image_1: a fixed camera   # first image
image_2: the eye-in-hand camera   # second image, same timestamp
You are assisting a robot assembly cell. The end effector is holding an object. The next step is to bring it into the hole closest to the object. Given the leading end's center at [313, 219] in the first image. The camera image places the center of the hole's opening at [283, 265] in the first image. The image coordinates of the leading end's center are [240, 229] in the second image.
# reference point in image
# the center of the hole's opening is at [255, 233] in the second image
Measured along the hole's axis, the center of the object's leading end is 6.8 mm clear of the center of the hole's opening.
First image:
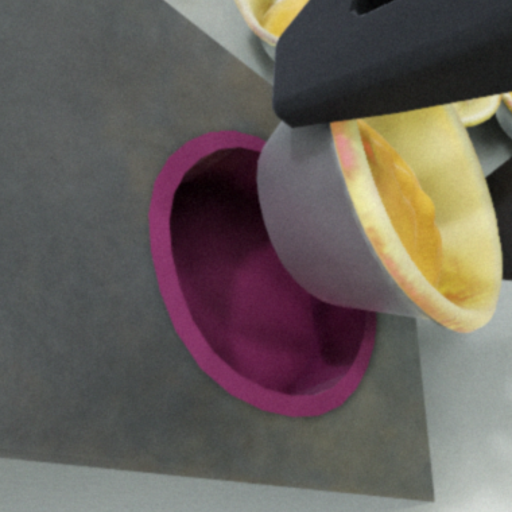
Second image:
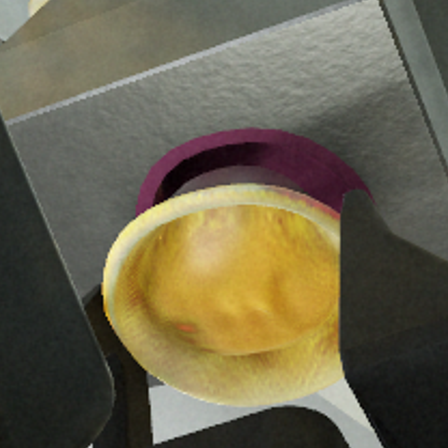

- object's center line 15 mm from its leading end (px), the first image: [386, 189]
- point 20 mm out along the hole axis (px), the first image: [372, 219]
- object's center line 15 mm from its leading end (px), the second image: [241, 276]
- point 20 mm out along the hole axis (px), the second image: [246, 297]
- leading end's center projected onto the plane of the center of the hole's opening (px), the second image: [244, 209]
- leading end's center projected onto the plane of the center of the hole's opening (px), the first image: [285, 234]
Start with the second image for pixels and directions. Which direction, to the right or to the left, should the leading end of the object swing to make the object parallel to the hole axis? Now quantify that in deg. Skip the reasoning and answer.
6.2° right
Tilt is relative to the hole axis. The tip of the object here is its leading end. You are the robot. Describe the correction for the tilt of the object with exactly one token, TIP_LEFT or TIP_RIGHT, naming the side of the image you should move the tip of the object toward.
TIP_RIGHT
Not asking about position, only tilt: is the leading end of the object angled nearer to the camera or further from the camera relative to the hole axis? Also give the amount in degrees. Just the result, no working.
2.7° further
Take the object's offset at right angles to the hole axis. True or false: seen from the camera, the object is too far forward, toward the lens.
True
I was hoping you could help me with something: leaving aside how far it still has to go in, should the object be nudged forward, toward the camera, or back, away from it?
back
